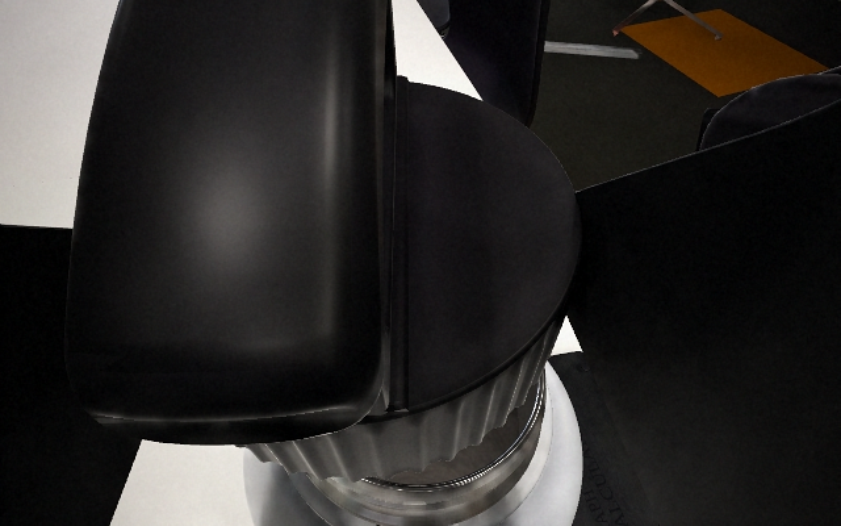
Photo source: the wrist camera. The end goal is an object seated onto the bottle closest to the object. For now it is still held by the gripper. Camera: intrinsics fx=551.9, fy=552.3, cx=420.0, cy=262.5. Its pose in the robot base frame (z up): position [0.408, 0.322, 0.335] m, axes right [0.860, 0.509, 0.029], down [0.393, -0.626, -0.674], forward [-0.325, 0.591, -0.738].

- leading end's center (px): [368, 292]
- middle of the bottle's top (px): [417, 362]
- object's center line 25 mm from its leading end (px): [351, 193]
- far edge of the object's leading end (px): [371, 167]
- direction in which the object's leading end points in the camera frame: [0.03, 0.62, 0.78]
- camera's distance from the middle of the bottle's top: 12.5 cm
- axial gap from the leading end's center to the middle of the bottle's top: 26.7 mm
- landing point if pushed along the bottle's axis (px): [373, 369]
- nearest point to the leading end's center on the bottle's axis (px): [420, 284]
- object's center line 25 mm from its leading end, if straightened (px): [362, 186]

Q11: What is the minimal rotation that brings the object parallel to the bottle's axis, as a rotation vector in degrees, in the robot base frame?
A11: [-5, 1, 0]

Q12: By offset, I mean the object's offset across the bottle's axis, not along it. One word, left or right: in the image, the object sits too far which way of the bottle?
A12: left

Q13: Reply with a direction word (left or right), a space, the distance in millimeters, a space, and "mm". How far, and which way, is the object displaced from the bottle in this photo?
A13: left 9.6 mm

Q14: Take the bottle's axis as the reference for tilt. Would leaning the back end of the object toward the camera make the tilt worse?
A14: Yes

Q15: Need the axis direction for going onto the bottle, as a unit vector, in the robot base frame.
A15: [0.00, 0.00, -1.00]

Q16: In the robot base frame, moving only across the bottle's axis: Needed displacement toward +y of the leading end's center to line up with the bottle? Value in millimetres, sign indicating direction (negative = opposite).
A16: 6.7

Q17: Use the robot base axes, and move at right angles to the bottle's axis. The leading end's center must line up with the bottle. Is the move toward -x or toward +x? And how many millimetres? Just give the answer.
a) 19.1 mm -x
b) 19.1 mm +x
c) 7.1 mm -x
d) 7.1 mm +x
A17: d

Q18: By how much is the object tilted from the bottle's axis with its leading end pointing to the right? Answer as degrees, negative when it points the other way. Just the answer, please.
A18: 4

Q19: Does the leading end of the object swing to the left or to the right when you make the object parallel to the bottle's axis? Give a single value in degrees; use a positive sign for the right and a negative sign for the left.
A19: -4

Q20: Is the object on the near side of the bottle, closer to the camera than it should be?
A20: Yes

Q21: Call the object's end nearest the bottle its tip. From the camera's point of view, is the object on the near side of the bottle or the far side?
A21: The near side.
